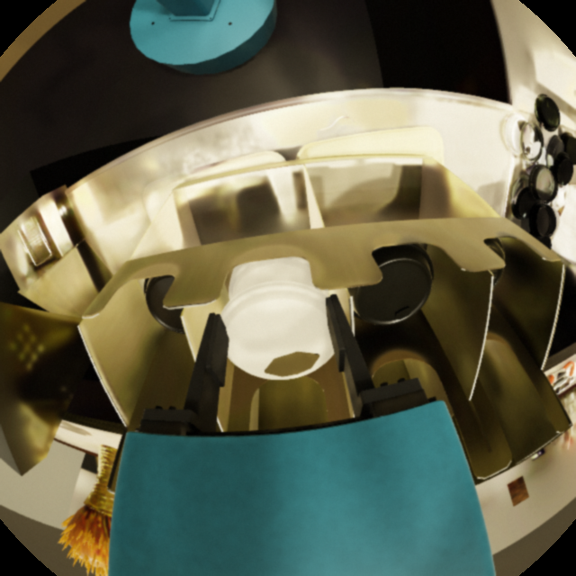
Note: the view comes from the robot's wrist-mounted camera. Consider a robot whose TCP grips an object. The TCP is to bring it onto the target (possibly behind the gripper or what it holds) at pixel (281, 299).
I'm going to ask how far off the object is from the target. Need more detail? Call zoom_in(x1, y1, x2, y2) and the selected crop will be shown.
zoom_in(220, 210, 410, 400)
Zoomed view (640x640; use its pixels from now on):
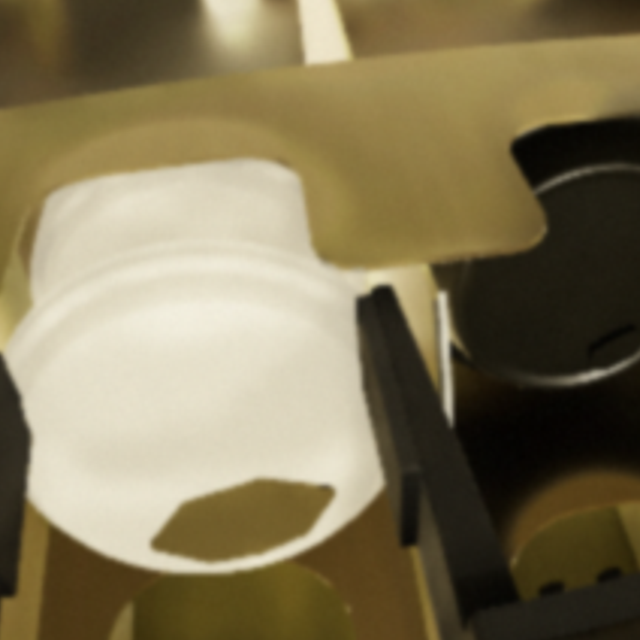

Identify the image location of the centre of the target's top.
(206, 302)

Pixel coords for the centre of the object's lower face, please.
(203, 421)

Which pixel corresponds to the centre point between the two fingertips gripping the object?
(184, 365)

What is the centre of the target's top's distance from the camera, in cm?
21.7 cm

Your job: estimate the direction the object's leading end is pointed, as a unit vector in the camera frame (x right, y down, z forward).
[-0.05, -0.52, 0.85]

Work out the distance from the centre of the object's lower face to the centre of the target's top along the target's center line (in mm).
41.6

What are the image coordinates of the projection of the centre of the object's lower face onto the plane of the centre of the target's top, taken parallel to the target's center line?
(204, 302)

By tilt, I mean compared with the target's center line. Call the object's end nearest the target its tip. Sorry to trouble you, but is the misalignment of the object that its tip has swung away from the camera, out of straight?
Yes

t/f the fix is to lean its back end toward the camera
false

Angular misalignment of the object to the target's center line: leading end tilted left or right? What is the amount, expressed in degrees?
2° left

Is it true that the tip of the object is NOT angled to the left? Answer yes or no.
no

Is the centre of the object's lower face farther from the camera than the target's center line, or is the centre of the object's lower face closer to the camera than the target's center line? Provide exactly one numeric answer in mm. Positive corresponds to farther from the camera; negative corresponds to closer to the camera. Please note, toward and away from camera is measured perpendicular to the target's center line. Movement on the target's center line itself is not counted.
-0.2

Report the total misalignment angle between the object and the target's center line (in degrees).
5
